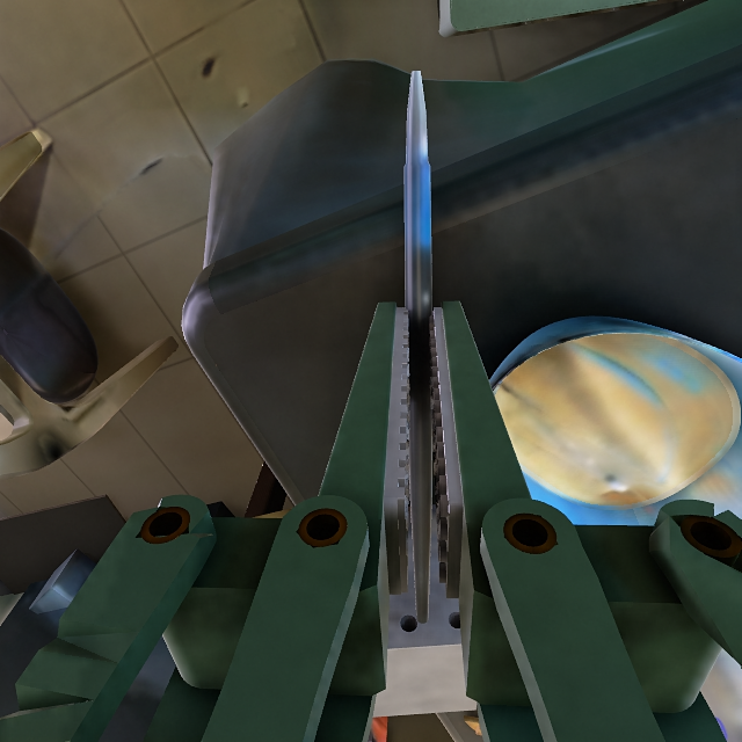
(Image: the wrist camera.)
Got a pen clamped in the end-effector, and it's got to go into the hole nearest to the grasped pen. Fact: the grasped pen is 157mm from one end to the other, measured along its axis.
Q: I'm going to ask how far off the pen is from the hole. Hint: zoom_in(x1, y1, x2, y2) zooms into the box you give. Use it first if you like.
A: zoom_in(350, 550, 470, 670)
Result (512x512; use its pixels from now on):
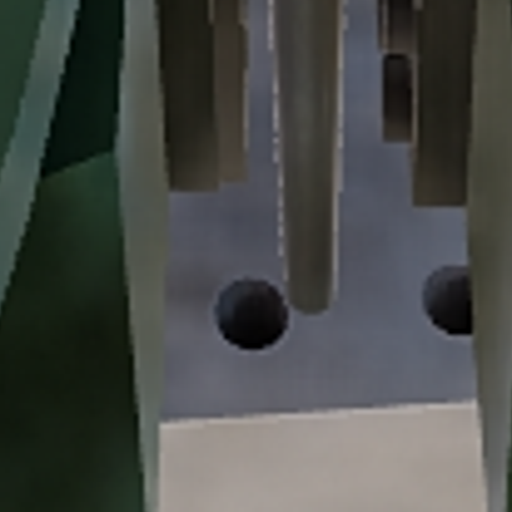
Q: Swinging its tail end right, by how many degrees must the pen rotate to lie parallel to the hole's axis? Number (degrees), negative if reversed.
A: 1
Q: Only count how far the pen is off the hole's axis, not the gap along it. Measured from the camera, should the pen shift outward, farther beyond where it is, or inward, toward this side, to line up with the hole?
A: Outward
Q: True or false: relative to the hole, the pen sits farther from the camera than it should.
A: False
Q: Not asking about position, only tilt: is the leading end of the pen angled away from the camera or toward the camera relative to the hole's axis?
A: Toward
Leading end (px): (310, 302)
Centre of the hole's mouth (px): (251, 313)
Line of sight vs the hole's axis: 32°
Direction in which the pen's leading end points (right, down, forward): [0.05, 0.93, 0.36]
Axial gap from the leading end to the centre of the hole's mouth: 5.6 mm
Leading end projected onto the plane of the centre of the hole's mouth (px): (308, 344)
